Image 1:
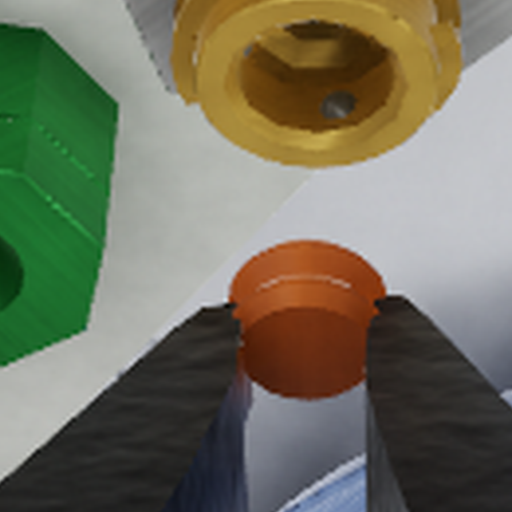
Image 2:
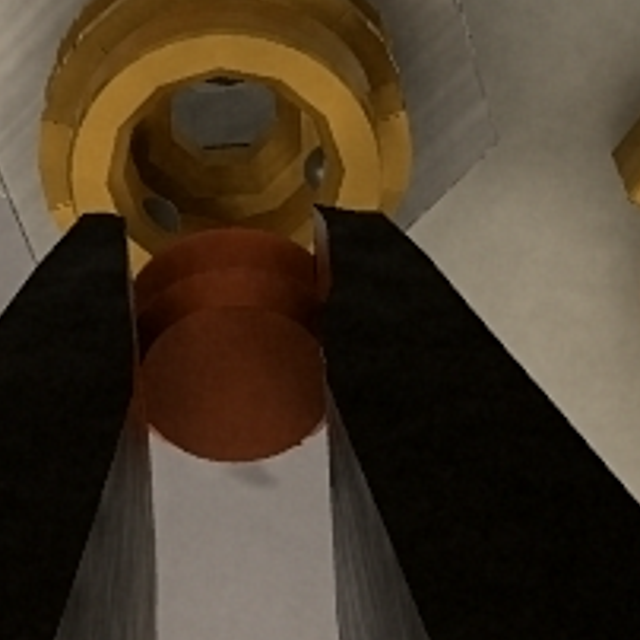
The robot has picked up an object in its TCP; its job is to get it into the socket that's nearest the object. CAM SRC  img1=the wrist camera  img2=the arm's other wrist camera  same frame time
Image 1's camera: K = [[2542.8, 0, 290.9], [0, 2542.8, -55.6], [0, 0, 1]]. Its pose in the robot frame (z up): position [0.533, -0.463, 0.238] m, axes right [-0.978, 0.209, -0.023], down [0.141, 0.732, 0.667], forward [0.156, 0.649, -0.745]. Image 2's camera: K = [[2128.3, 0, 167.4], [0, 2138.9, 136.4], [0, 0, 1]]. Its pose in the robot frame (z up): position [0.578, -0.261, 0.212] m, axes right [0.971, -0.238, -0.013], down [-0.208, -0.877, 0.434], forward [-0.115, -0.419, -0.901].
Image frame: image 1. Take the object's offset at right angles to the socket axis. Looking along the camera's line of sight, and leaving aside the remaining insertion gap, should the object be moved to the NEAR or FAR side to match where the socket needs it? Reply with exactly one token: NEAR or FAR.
NEAR

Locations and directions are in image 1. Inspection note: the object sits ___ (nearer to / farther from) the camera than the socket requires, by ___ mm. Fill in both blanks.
Farther from, 2.0 mm

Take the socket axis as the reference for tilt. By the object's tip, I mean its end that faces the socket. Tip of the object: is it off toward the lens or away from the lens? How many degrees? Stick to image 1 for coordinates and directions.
Away from the lens, 4°

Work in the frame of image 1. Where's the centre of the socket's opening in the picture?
[315, 85]

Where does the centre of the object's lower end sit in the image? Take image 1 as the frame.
[308, 286]

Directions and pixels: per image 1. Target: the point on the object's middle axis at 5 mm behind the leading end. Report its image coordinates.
[307, 334]

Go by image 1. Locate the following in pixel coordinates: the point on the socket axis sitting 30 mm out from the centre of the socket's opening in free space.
[308, 379]

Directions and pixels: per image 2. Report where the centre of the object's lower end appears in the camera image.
[232, 308]

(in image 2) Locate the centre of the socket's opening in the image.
[225, 177]

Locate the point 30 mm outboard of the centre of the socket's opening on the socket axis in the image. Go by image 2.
[232, 447]

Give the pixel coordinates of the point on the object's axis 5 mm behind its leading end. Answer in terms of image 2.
[234, 362]

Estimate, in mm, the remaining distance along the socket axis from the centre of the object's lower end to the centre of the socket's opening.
19.5 mm

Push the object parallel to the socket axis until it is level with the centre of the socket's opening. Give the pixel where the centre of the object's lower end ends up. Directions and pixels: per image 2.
[228, 149]

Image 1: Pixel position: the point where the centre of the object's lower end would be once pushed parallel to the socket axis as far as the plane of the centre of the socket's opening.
[312, 102]

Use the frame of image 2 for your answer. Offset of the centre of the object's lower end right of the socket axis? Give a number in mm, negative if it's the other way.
+0.2
